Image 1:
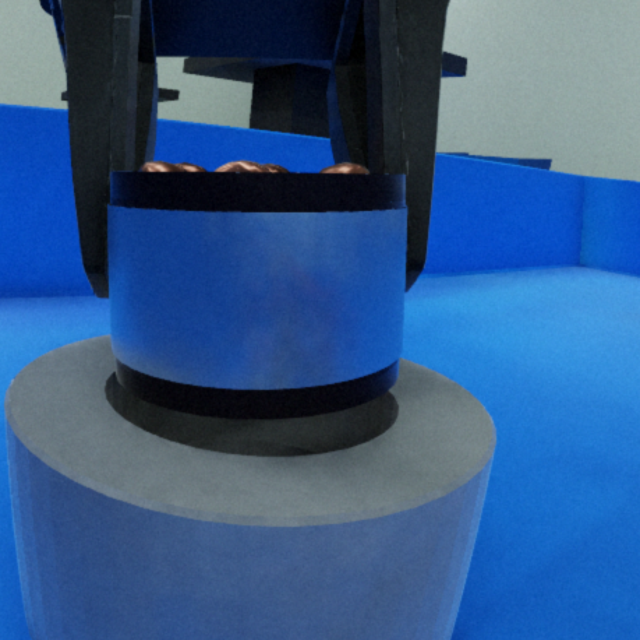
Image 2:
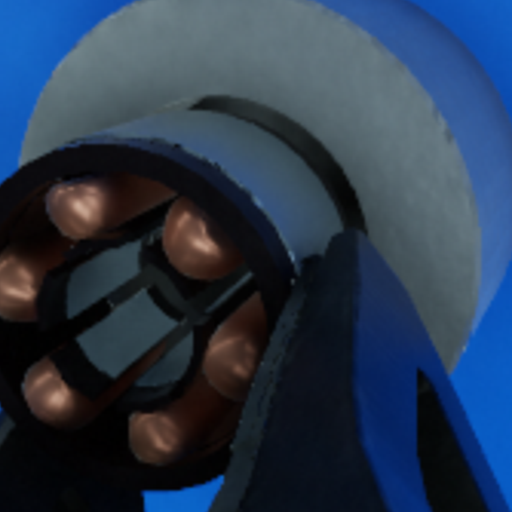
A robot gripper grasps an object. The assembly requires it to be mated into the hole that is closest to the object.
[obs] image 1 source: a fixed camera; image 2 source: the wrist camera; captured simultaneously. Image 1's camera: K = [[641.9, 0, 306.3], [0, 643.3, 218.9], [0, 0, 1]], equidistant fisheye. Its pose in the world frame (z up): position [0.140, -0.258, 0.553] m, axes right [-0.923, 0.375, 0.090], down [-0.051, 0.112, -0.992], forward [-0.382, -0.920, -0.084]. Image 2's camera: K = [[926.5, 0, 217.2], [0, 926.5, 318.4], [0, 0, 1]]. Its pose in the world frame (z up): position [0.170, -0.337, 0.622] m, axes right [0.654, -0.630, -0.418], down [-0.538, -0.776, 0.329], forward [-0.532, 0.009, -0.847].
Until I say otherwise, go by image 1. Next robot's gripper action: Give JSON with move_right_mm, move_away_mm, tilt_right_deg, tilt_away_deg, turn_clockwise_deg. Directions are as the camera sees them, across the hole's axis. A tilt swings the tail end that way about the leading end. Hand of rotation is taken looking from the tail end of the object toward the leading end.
{"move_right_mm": -0.4, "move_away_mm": -0.1, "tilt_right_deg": 4, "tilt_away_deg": -1, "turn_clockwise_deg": 0}
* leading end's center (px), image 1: [257, 367]
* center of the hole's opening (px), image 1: [252, 391]
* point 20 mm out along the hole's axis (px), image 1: [264, 233]
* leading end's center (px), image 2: [208, 260]
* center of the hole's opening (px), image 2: [221, 251]
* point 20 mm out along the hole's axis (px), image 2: [140, 303]
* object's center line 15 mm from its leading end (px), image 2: [156, 299]
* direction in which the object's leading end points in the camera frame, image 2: [0.35, -0.32, 0.88]
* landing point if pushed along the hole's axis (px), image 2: [219, 252]
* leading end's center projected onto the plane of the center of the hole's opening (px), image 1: [255, 391]

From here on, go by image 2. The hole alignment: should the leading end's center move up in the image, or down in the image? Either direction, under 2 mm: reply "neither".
neither
